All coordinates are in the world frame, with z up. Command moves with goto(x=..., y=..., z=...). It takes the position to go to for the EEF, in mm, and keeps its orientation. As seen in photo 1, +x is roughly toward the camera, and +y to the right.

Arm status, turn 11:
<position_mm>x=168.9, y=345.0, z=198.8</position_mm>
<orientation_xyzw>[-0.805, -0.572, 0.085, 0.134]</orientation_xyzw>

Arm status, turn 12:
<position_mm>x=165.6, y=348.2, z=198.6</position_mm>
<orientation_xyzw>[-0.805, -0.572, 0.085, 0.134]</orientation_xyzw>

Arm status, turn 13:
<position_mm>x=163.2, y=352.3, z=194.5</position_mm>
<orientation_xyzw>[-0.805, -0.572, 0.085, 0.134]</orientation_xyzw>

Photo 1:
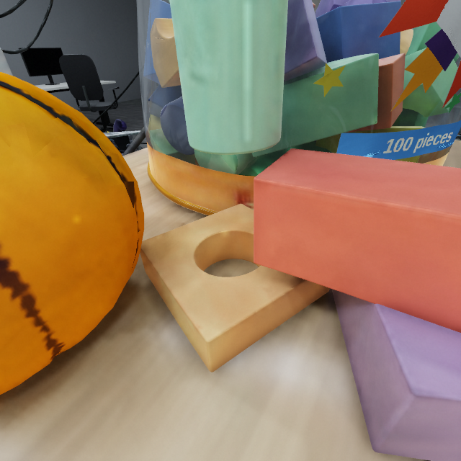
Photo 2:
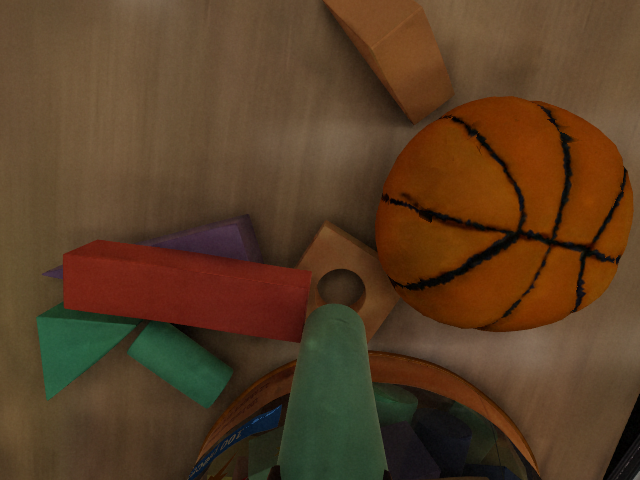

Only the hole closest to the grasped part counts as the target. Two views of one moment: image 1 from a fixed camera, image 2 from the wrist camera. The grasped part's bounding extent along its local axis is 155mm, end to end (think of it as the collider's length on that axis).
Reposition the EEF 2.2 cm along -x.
goto(x=141.2, y=352.3, z=194.5)
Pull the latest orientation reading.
[-0.805, -0.572, 0.085, 0.134]
